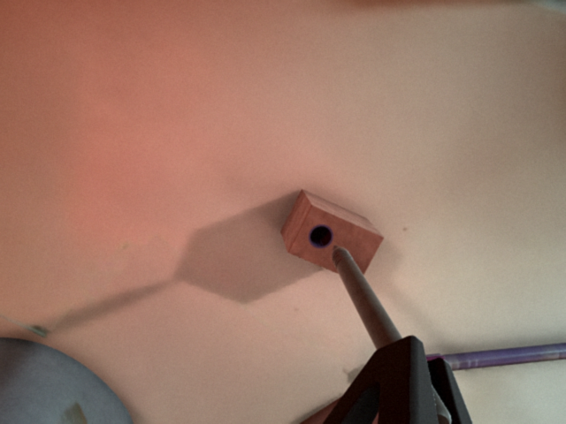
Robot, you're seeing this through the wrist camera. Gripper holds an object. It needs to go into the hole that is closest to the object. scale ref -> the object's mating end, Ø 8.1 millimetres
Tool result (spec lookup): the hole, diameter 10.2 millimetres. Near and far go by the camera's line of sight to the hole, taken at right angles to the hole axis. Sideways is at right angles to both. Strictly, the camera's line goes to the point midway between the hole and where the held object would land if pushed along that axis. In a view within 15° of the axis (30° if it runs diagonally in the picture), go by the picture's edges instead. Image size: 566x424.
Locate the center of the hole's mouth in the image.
[320, 236]
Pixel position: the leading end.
[334, 245]
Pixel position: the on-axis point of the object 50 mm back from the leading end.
[355, 283]
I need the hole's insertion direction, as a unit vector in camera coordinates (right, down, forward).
[-0.11, -0.27, 0.96]
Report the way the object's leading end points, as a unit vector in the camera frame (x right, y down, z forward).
[-0.06, -0.22, 0.97]
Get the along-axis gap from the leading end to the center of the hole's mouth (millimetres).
8 mm
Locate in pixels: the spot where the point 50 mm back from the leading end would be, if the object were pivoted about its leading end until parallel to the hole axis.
[361, 289]
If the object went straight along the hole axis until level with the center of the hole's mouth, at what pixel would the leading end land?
[331, 240]
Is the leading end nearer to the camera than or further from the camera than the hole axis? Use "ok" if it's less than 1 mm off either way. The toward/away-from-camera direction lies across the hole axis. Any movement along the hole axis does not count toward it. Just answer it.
Further
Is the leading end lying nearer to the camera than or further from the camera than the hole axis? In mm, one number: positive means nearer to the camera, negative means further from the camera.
-4
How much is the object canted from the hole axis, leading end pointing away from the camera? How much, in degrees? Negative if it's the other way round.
4
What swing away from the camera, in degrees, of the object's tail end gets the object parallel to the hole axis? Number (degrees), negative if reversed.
4
